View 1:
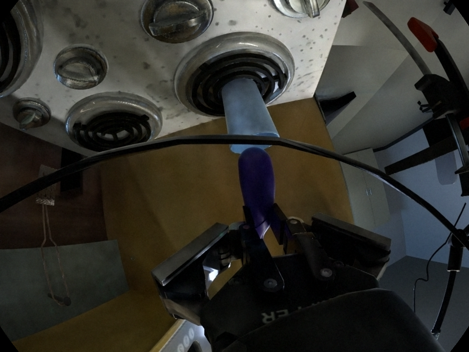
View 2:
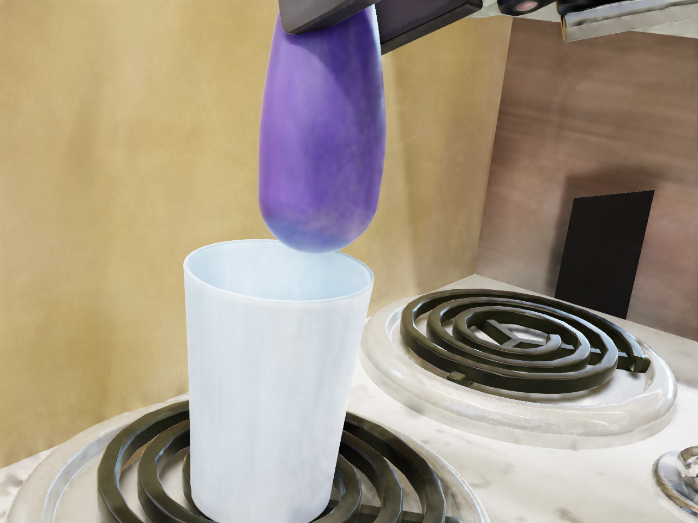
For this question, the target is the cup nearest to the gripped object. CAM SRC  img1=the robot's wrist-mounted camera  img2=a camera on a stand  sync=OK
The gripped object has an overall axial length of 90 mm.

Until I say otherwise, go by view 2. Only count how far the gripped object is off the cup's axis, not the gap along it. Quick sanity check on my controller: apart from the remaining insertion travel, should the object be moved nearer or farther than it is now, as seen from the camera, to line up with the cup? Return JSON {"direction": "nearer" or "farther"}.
{"direction": "farther"}
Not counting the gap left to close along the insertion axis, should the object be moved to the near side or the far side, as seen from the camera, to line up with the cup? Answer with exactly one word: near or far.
far
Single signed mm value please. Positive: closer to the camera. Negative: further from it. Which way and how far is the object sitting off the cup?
2.0
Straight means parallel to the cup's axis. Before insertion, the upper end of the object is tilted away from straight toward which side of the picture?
Left
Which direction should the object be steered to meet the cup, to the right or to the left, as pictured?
It should be steered to the left.
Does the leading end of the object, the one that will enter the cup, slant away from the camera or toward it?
toward
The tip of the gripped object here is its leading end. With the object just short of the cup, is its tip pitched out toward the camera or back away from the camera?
Out toward the camera
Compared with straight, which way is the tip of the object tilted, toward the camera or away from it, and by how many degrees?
Toward the camera, 11°
